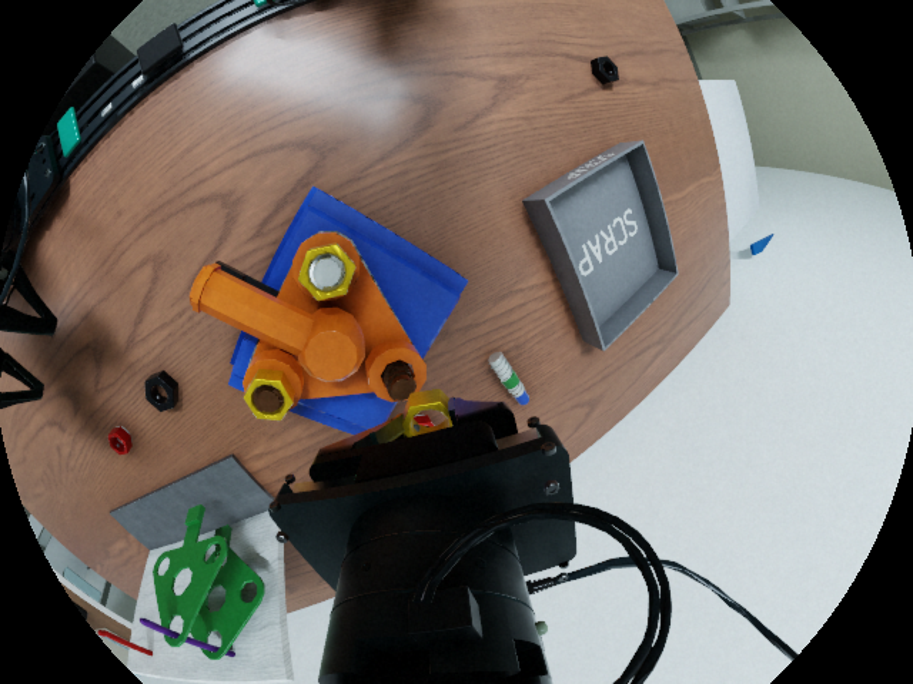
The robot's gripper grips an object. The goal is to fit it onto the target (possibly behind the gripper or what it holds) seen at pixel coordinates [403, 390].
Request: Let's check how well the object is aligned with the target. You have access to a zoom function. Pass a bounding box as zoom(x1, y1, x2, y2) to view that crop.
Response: zoom(360, 330, 510, 480)
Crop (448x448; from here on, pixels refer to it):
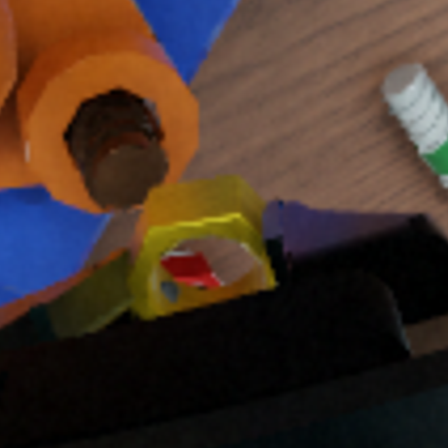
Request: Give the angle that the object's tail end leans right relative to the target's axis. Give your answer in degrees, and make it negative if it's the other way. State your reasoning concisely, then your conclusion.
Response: Leading end at (207, 242)
10 mm back along its center line: (208, 270)
If it were straight, that would be at (222, 269)
The difference has a component of 13.1 px left
At about 5.13 px/mm, that's 13.1 / 5.13 = 2.6 mm
Its tail end leans asin(2.6 / 10) = 15° that way, so its leading end points right
So: -15
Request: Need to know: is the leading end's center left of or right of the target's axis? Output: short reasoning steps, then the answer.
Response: Leading end at (207, 242), target at (129, 178)
Gap along the axis ≈ 26.5 mm
Pushed straight on, it lands at (173, 180)
Its miss has a component of 38.0 px right
Scale that way ≈ 4.43 px/mm
Offset = 38.0 / 4.43 = 8.6 mm
So: right
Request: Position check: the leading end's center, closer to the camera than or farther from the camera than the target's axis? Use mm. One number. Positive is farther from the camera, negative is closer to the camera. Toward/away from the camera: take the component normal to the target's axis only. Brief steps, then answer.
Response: Leading end at (207, 242), target at (129, 178)
Gap along the axis ≈ 26.5 mm
Pushed straight on, it lands at (173, 180)
Its miss has a component of 22.2 px farther from the camera
Scale that way ≈ 3.81 px/mm
Offset = 22.2 / 3.81 = 5.8 mm
So: +5.8
